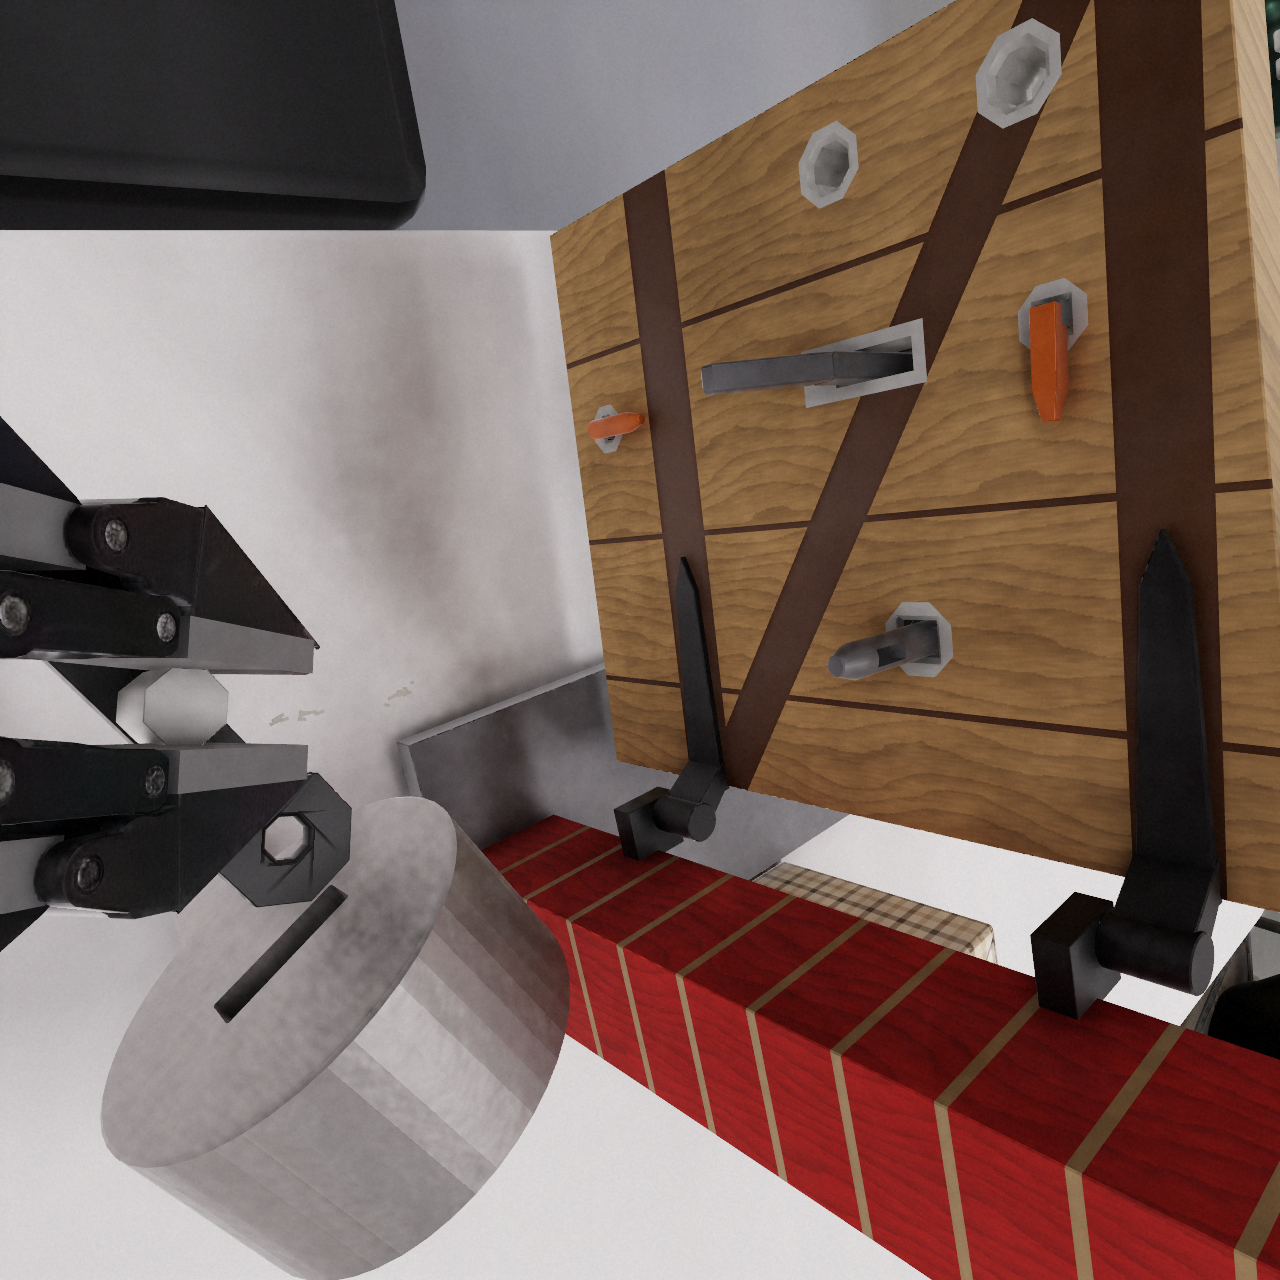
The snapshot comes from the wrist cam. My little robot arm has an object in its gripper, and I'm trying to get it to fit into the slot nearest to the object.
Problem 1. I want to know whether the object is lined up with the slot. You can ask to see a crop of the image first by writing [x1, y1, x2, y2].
[50, 680, 580, 1210]
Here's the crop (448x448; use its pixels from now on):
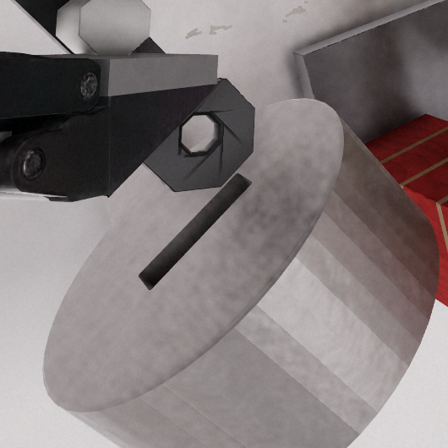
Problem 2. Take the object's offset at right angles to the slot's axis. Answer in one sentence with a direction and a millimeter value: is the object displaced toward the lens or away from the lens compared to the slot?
It is displaced 1.2 mm toward the lens.
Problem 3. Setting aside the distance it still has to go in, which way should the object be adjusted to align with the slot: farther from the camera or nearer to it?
Farther
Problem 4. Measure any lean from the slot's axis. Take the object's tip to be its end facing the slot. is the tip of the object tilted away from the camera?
no
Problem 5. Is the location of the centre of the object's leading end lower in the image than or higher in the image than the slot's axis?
Higher
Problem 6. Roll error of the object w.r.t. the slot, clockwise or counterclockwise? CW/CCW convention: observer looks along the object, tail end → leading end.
Counterclockwise
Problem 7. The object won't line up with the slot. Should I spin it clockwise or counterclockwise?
Spin it 5° clockwise.
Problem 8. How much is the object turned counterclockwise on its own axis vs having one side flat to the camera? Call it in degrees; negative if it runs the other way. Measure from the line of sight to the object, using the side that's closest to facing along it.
+9
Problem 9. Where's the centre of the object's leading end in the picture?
(233, 168)
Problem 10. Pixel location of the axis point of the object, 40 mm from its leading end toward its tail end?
(116, 52)
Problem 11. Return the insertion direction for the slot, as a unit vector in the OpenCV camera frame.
[0.49, 0.76, 0.43]
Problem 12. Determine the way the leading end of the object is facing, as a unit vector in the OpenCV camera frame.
[0.53, 0.76, 0.38]
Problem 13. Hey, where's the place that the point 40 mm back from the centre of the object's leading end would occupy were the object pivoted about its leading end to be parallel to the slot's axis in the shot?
(118, 53)
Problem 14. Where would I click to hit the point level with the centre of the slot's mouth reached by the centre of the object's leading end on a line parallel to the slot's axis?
(246, 180)
